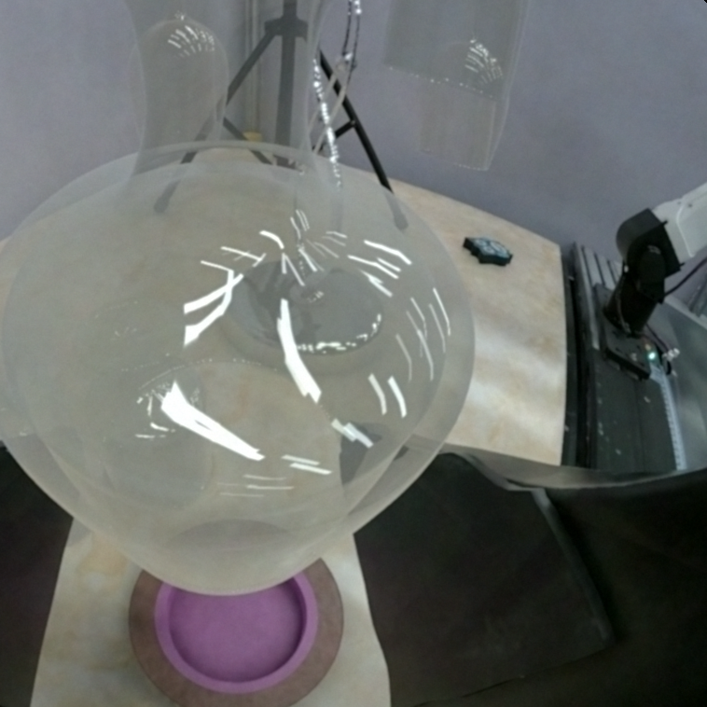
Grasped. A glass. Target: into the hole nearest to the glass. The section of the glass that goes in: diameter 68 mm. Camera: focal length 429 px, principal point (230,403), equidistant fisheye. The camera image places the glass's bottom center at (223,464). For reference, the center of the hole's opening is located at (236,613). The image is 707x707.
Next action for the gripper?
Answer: Swing the glass's rear end 13° away from the viewer, pivoting on its bottom. Shift the glass 4.8 mm to the right and 11.5 mm toward the viewer. Then push it straight in.
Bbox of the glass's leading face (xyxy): [97, 358, 349, 594]
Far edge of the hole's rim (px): (236,549)
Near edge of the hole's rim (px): (236,682)
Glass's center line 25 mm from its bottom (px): (223,422)
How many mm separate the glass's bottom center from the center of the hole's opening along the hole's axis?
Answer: Can't tell exactly from nearly end-on: probably 106 to 129 mm. A look from the side would help.
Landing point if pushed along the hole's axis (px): (226,591)
